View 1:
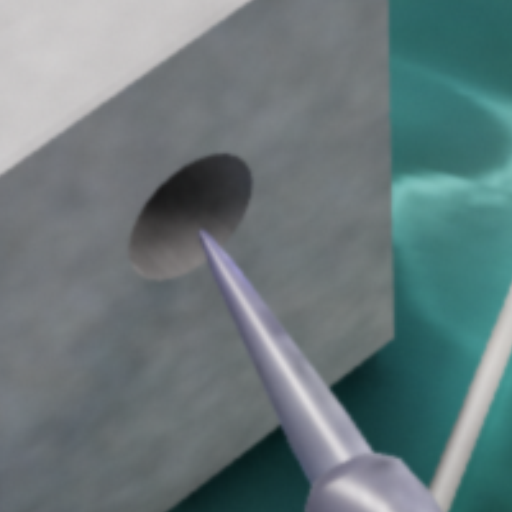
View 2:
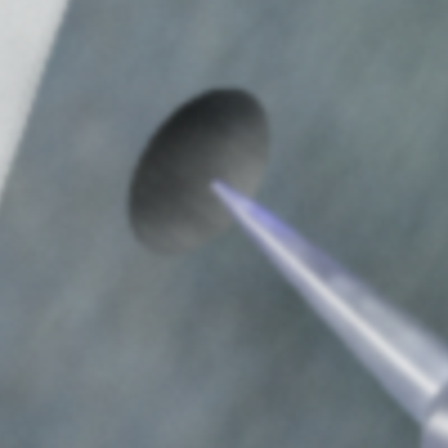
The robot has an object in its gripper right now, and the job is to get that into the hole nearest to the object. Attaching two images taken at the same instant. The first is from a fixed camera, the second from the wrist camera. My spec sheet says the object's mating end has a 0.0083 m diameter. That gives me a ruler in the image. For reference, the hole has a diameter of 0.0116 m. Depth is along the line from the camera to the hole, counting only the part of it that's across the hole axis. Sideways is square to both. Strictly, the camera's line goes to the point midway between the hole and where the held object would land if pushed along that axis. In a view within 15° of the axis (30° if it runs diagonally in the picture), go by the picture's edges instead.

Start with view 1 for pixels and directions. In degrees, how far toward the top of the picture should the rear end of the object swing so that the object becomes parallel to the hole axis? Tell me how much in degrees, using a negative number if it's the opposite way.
14

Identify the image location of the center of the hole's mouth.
(191, 219)

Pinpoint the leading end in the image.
(201, 231)

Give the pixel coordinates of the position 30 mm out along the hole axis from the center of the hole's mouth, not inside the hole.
(492, 504)

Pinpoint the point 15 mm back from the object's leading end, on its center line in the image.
(299, 397)

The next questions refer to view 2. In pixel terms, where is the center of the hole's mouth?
(200, 172)

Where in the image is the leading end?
(215, 183)

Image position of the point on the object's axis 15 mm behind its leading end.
(381, 333)

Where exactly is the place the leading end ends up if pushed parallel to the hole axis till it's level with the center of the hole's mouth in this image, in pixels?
(201, 174)

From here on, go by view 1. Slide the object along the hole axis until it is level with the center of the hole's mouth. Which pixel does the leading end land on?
(190, 221)

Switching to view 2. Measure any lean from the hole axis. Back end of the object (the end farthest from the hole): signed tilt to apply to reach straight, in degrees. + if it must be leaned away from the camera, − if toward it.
-13°

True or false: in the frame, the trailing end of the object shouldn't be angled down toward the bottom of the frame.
True

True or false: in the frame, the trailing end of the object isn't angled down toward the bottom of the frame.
False

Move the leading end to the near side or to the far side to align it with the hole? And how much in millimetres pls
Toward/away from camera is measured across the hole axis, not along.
Near side, 0.2 mm

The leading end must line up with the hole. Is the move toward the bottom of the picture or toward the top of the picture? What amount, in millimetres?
Up, 0.1 mm
